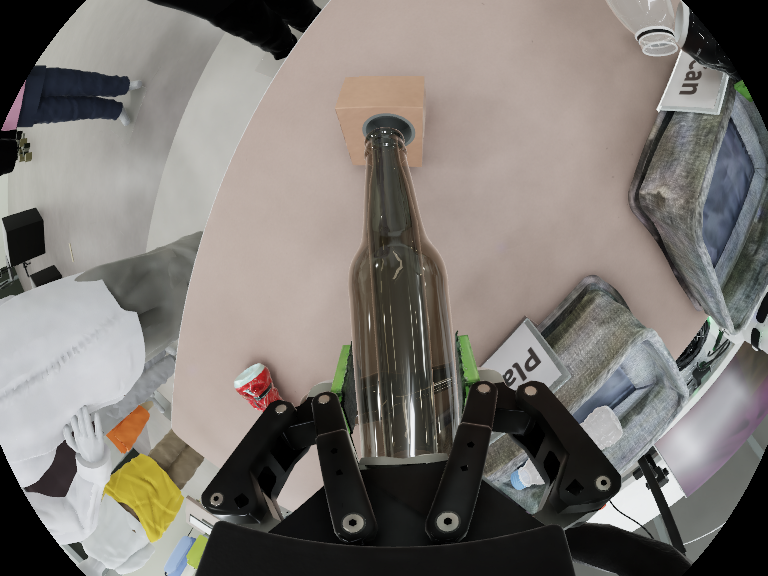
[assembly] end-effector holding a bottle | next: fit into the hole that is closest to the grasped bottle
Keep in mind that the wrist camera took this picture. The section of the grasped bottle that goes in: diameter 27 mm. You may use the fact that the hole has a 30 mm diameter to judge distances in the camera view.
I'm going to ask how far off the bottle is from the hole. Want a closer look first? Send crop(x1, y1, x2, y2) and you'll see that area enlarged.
crop(280, 80, 460, 260)
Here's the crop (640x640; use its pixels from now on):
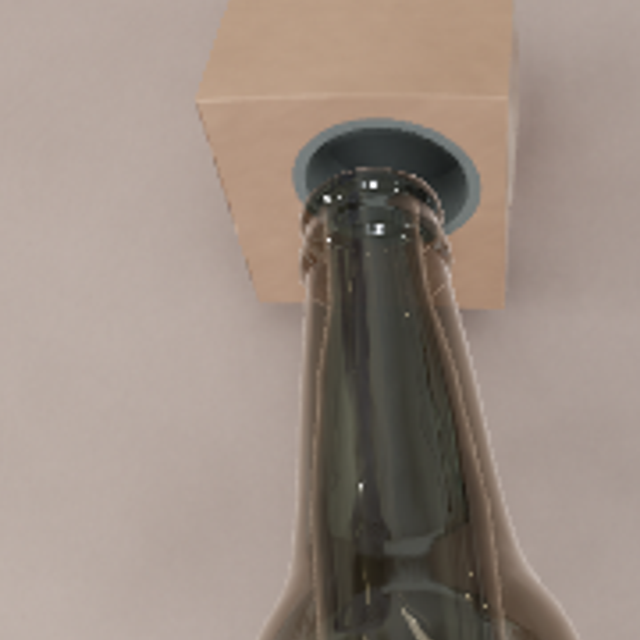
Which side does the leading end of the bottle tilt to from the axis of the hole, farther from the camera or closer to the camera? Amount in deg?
Closer, 2°
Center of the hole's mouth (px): (386, 185)
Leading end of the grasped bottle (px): (369, 208)
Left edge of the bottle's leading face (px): (299, 209)
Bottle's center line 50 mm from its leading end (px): (393, 444)
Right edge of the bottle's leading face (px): (438, 209)
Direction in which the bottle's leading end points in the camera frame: [-0.08, -0.98, 0.18]
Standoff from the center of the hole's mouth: 4.4 mm
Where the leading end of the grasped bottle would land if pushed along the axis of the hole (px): (372, 192)
